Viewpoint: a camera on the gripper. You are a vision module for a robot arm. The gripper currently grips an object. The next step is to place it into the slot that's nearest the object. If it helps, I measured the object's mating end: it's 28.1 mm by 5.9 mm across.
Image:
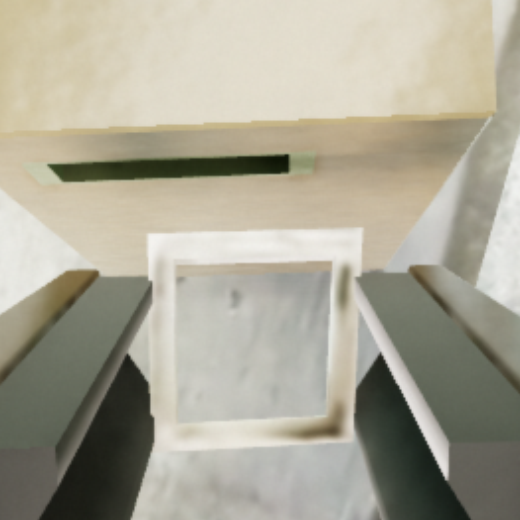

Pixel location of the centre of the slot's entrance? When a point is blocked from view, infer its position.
(172,168)

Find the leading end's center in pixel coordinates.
(255,234)

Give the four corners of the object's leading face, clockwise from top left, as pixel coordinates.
(147,233), (362,227), (357,235), (151,240)

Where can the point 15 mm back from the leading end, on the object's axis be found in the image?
(258,347)

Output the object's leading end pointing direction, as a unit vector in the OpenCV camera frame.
[-0.03, -1.00, 0.00]

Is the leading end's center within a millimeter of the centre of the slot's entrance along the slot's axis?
no

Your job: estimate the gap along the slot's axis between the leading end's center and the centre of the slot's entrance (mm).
9.9

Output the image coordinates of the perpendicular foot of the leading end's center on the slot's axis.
(174,241)

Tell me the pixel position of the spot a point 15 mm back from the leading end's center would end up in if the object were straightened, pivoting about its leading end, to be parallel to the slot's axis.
(258,347)

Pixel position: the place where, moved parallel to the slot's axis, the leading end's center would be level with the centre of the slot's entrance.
(252,160)

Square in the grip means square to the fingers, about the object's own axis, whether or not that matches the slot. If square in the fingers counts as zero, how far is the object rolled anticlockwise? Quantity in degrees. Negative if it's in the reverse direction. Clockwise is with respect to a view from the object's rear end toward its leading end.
-0.9

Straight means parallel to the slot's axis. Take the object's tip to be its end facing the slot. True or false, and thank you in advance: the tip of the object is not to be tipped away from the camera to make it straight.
False

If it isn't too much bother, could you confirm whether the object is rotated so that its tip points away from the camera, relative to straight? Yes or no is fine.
No

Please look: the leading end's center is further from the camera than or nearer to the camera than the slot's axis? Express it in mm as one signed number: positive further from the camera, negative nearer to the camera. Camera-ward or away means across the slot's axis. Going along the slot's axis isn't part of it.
-3.4
